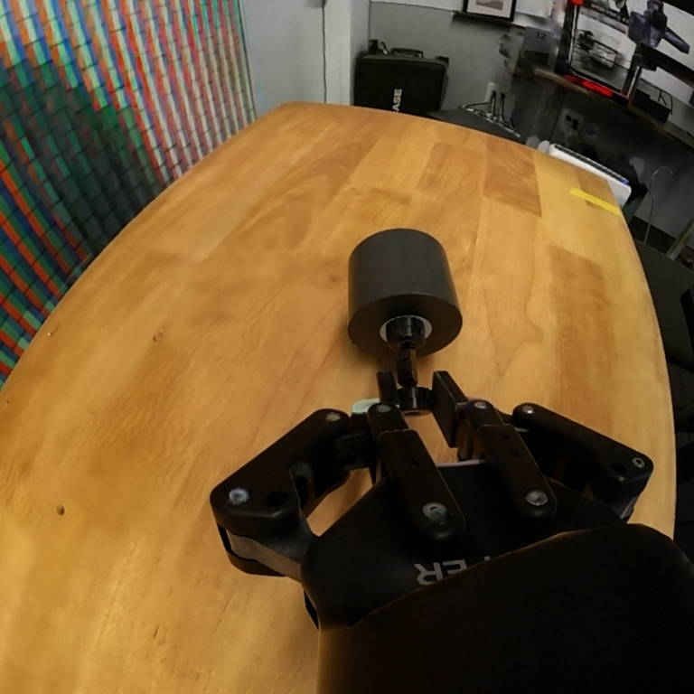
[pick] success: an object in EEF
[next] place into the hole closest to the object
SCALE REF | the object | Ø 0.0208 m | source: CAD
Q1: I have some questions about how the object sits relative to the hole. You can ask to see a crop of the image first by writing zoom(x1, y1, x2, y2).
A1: zoom(350, 260, 540, 450)
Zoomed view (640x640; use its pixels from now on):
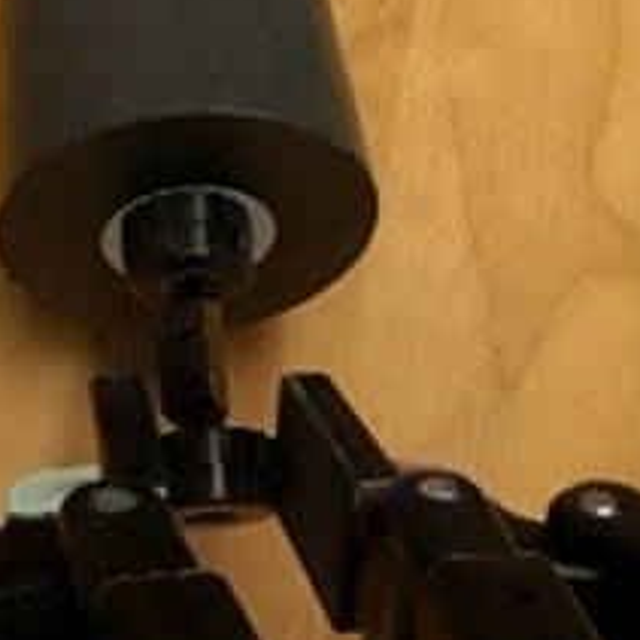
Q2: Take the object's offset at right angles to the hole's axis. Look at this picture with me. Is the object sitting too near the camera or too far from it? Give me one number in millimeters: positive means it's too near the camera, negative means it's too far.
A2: +8.9 mm
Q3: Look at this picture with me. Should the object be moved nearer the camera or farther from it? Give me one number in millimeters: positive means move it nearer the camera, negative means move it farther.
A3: -8.9 mm
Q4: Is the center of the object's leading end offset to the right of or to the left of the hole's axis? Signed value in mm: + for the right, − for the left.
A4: -0.3
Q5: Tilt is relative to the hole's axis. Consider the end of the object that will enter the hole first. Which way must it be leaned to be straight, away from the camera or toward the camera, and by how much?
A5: Away from the camera, 9°
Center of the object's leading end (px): (184, 217)
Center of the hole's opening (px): (188, 239)
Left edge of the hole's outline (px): (118, 247)
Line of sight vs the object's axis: 64°
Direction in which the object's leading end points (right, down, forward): [-0.02, -0.92, 0.40]
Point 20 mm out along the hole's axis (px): (199, 343)
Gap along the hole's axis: 1.9 mm
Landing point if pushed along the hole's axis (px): (183, 208)
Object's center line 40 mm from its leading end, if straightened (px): (207, 447)
